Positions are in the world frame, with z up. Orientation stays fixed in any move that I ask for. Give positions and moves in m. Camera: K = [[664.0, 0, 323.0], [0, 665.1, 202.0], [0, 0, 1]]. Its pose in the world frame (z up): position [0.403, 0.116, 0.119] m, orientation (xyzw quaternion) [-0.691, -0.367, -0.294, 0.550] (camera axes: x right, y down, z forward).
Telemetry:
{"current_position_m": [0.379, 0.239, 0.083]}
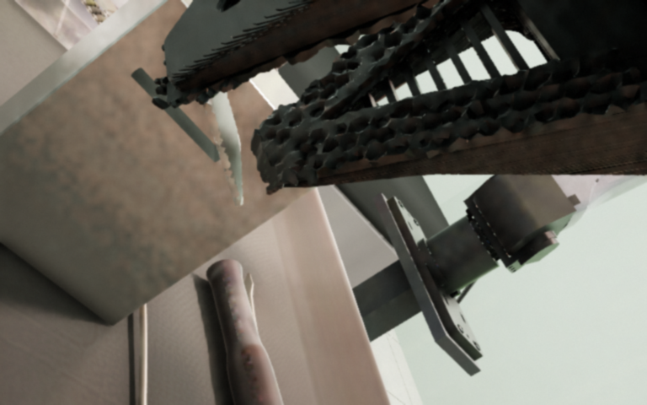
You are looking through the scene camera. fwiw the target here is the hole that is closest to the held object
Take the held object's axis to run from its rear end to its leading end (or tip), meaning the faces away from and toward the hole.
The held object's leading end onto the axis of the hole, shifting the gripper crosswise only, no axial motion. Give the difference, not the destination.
[0.008, 0.005, -0.022]
